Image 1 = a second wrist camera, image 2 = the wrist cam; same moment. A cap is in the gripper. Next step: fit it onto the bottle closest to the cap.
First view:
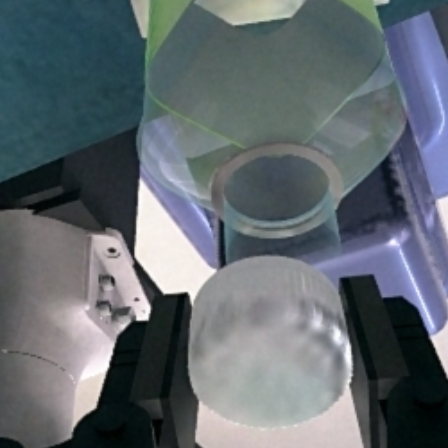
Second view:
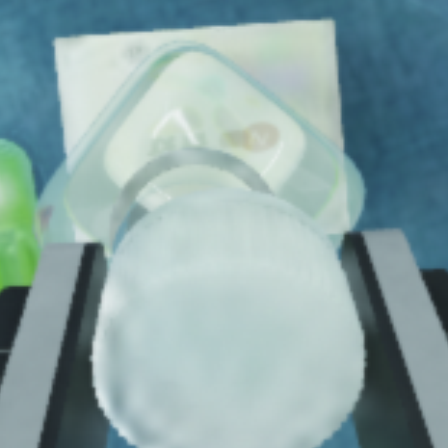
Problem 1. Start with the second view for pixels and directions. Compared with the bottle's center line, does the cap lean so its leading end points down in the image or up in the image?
Up

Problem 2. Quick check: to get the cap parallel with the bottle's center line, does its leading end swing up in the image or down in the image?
Down

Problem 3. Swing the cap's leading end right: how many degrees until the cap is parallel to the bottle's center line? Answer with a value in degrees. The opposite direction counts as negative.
1.0

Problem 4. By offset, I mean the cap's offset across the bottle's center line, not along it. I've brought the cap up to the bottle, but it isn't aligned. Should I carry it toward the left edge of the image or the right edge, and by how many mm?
The left edge, 4.7 mm

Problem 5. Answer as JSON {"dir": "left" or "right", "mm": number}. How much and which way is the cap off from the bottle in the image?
{"dir": "right", "mm": 4.7}

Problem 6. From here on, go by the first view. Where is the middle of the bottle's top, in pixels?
x=277, y=195

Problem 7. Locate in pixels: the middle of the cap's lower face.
x=267, y=317

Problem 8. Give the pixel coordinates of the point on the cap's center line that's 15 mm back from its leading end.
x=270, y=366

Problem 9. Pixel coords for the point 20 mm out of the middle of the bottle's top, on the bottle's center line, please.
x=283, y=258

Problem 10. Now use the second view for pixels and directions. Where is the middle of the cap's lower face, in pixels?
x=225, y=292

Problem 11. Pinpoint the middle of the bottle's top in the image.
x=196, y=235

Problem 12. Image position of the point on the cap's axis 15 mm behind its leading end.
x=229, y=365

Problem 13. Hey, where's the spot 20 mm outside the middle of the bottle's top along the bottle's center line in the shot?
x=193, y=266

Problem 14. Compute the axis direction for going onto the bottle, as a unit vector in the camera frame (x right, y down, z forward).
[-0.01, -0.17, 0.98]

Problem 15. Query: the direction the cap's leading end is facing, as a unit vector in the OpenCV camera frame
[-0.03, -0.43, 0.90]

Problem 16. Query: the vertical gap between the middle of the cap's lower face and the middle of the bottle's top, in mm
35.1 mm

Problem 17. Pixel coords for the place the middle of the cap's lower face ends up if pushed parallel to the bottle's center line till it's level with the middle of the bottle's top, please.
x=222, y=231

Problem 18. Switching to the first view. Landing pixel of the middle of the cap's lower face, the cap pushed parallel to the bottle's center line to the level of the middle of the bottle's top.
x=257, y=198
